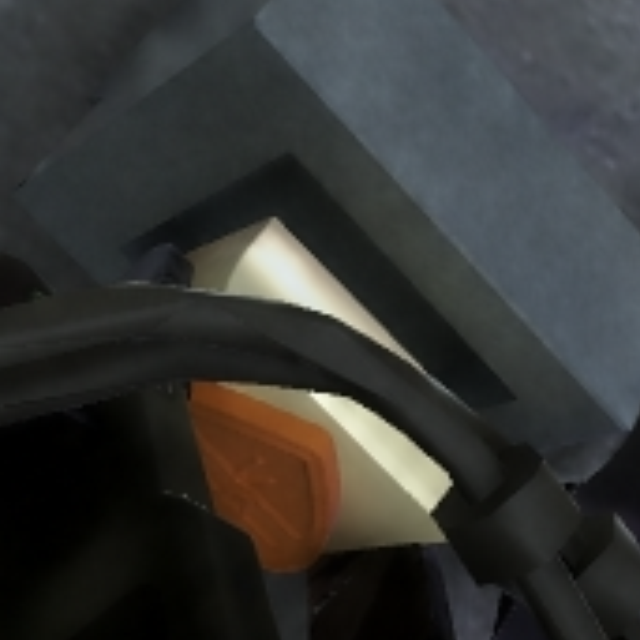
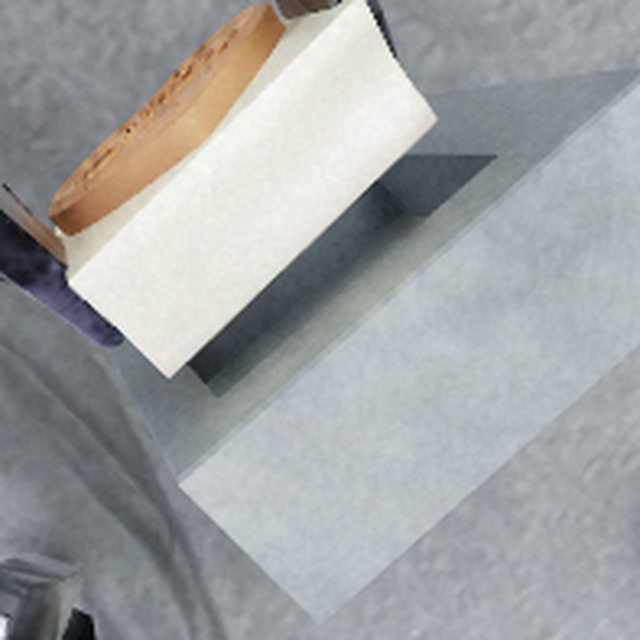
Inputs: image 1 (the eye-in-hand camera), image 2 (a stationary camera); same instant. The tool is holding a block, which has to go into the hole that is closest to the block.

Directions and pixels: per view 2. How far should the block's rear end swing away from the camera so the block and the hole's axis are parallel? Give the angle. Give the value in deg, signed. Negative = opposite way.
2
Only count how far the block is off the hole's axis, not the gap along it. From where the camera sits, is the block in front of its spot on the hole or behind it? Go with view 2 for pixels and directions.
behind
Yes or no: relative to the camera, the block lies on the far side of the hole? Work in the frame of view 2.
Yes
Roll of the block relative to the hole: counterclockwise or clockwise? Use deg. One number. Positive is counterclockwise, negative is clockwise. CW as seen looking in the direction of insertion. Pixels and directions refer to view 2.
-3
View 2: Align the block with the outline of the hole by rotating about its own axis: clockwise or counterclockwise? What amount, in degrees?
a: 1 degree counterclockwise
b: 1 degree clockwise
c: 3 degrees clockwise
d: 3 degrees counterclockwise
d
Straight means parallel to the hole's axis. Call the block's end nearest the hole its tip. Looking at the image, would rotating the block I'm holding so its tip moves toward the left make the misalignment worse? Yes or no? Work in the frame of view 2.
No
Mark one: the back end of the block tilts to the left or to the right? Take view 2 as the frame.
left
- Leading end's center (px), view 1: [283, 364]
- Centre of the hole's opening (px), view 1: [304, 318]
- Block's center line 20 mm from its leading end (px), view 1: [227, 464]
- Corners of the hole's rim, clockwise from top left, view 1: [117, 248], [289, 150], [519, 399], [316, 453]
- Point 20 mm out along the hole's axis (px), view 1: [243, 409]
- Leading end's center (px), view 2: [259, 227]
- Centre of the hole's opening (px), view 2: [303, 256]
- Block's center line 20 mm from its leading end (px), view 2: [169, 118]
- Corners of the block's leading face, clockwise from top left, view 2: [131, 304], [327, 113], [439, 120], [169, 380]
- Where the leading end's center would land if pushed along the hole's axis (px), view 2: [286, 264]
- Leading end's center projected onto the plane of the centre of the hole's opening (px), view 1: [303, 333]
